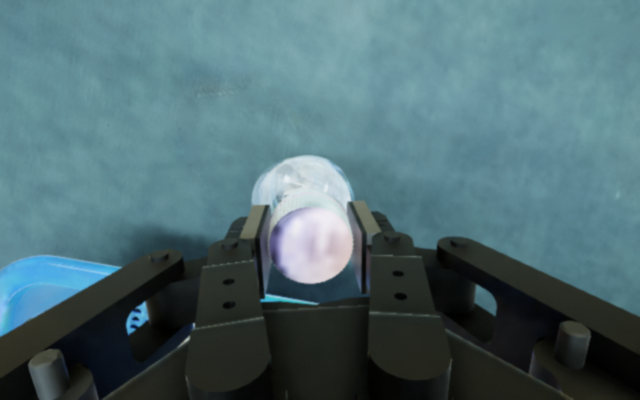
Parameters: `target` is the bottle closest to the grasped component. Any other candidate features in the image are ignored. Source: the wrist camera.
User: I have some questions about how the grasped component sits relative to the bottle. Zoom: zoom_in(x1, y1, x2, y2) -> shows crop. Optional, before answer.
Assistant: zoom_in(240, 160, 380, 300)
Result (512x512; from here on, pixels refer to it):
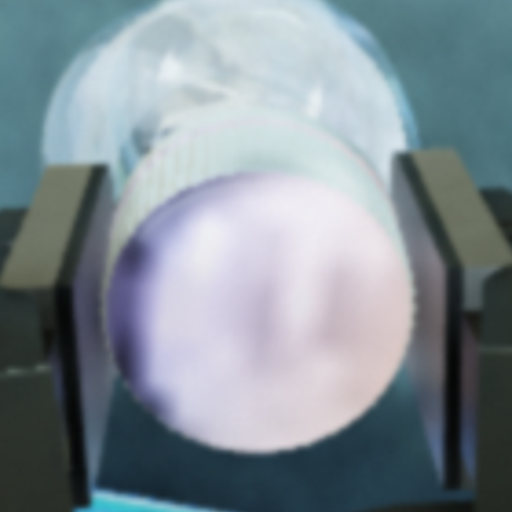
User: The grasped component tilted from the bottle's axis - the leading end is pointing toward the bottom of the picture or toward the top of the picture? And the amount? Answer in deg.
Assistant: up, 10 degrees
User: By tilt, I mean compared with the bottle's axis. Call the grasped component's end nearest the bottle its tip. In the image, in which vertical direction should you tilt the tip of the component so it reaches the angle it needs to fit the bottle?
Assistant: Down
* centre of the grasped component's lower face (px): (255, 243)
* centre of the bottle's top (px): (230, 222)
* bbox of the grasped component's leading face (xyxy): [112, 106, 396, 371]
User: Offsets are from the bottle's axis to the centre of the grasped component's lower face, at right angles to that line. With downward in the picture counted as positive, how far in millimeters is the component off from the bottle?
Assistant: +1.8 mm
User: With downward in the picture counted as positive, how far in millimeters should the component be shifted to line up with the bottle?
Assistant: -1.8 mm
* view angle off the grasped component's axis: 22 degrees
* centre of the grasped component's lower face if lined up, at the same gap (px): (230, 228)
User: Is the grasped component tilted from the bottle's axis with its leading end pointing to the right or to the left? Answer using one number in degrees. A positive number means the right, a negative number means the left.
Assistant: -1
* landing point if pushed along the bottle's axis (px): (255, 237)
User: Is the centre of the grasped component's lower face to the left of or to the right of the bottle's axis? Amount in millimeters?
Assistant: right, 2.9 mm
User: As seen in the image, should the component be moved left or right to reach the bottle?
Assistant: Left
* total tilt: 10 degrees
